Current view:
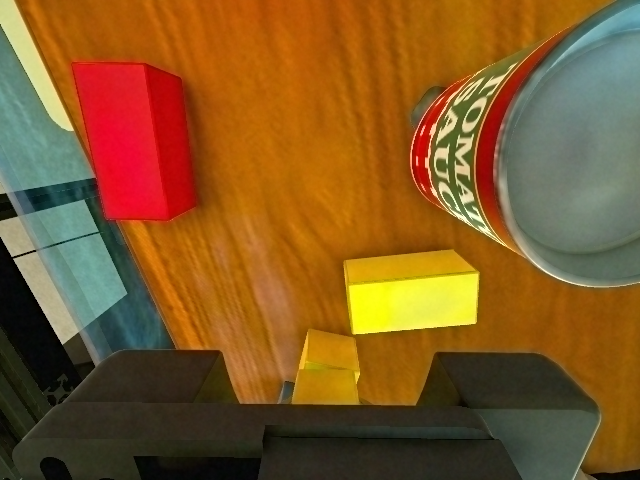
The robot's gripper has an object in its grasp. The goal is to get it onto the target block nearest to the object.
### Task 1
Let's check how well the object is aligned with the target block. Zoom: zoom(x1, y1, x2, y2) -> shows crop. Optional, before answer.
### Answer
zoom(270, 320, 400, 450)
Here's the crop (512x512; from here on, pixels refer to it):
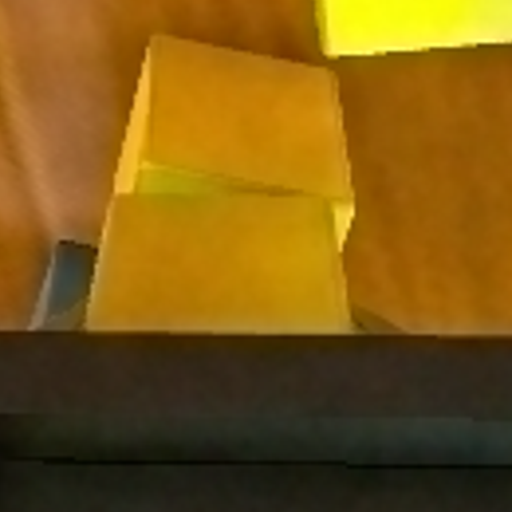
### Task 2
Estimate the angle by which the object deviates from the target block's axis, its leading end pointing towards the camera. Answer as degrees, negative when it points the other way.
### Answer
-13
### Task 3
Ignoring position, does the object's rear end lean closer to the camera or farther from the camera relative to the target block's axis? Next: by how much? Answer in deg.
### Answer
closer, 13°
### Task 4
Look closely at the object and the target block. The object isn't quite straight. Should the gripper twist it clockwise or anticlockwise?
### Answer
clockwise
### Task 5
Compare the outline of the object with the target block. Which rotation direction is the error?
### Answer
Counterclockwise
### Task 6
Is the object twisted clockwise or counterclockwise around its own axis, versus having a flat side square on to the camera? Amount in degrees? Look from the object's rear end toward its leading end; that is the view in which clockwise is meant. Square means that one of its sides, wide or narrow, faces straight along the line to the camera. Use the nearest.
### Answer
0°
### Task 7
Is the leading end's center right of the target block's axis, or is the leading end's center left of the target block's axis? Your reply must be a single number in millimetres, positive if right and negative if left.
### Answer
0
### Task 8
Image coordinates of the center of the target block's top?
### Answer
x=223, y=271
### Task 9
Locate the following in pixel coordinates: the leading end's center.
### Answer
x=222, y=300
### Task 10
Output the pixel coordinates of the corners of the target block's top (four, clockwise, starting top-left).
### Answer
x=138, y=163, x=359, y=206, x=303, y=371, x=95, y=332
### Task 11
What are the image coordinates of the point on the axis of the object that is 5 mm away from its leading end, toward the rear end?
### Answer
x=222, y=325
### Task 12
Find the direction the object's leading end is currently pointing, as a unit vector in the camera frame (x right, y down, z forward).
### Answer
[0.02, -0.11, 0.99]
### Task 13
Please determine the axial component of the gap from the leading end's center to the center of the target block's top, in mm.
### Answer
5 mm
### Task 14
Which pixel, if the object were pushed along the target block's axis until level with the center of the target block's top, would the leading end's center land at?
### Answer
x=221, y=269
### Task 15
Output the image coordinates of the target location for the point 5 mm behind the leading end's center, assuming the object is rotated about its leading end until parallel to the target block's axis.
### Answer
x=222, y=332
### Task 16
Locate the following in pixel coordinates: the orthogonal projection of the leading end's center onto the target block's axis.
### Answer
x=223, y=301
